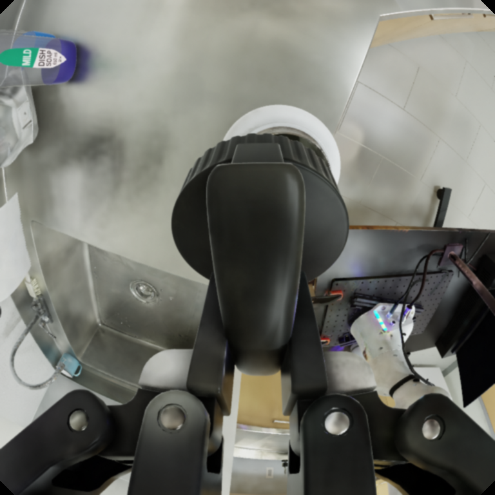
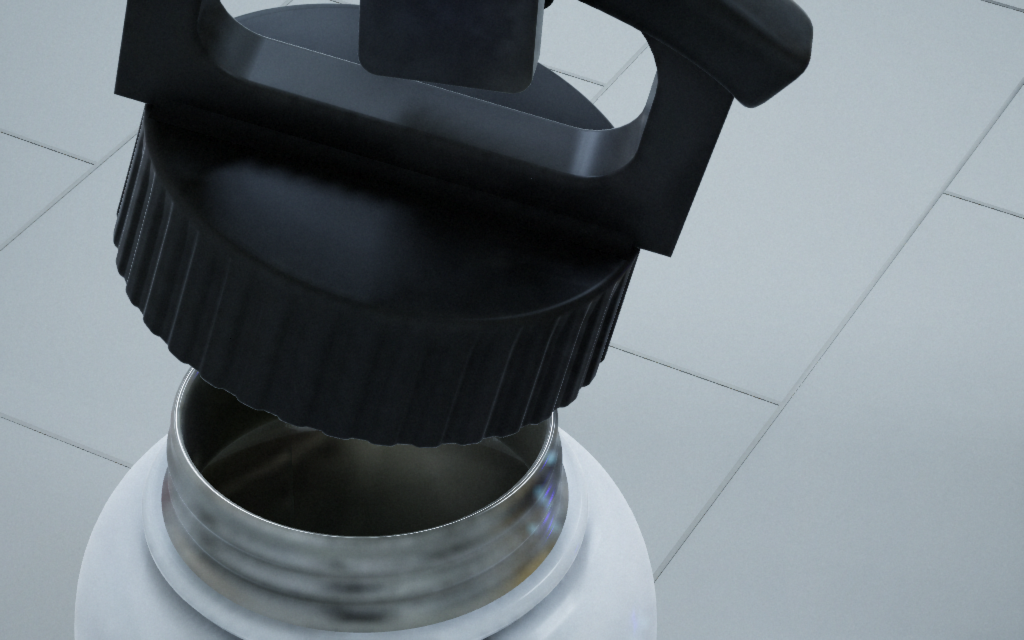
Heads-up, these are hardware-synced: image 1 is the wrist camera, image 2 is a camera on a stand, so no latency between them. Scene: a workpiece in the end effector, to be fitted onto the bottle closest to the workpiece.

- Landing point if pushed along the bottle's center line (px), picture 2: (366, 470)
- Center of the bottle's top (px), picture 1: (283, 180)
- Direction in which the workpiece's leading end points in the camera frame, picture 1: [0.05, -0.71, 0.71]
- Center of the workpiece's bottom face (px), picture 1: (260, 208)
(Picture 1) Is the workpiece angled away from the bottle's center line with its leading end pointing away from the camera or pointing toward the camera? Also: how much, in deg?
Toward, 12.9°
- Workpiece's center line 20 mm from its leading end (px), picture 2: (397, 159)
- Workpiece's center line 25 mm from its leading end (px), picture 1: (259, 248)
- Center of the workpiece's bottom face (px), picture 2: (364, 274)
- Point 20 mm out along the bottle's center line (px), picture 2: (364, 303)
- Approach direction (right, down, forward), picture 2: [-0.02, 0.79, 0.62]
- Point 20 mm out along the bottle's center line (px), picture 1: (287, 191)
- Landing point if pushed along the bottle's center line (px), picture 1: (261, 185)
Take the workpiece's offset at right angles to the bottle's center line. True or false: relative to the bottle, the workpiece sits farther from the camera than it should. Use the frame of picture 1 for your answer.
True
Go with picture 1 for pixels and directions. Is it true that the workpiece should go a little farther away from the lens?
No
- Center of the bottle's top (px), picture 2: (365, 410)
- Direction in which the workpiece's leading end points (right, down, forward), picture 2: [-0.24, 0.75, 0.62]
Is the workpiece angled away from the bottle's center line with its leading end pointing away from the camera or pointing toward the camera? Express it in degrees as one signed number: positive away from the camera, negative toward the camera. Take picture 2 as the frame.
+2.1
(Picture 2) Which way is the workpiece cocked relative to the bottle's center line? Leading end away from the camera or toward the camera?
Away
